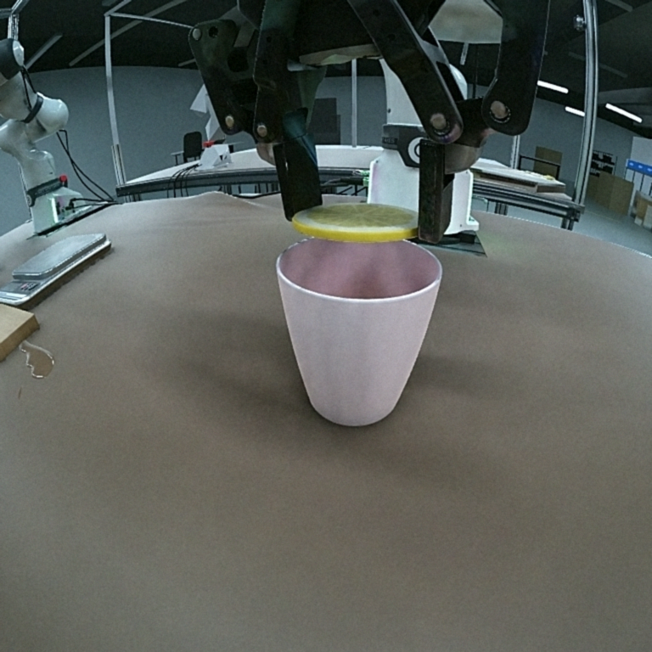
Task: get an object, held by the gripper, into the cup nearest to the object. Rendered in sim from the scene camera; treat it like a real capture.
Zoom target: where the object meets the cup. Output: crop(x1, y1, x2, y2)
crop(190, 100, 520, 430)
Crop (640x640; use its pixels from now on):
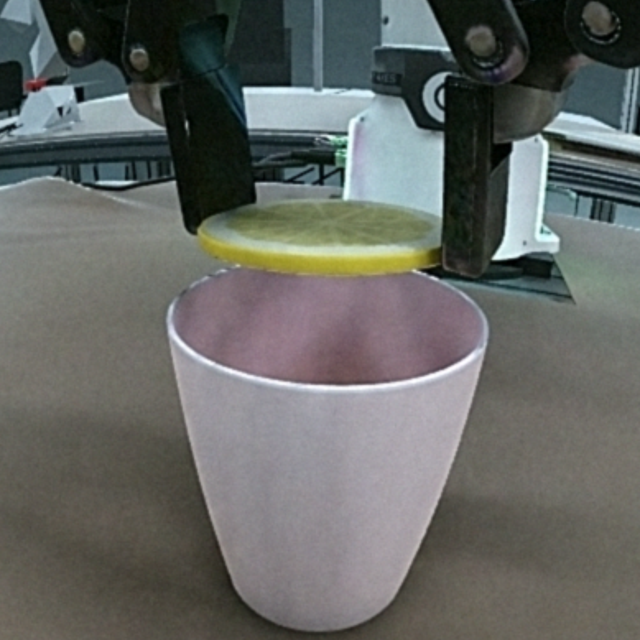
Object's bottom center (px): (329, 237)
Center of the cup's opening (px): (328, 306)
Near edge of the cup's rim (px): (325, 386)
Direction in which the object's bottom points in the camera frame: [0.03, 0.84, 0.54]
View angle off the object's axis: 76 degrees
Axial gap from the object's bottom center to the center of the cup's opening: 0.0165 m
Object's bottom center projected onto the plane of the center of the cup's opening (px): (327, 305)
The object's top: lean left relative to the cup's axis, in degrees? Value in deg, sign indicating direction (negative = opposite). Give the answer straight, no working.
1
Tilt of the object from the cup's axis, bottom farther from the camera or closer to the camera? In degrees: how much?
Closer, 3 degrees
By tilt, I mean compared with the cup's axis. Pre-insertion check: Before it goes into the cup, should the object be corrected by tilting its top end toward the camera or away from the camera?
Its top end should be tilted 3° toward the camera.
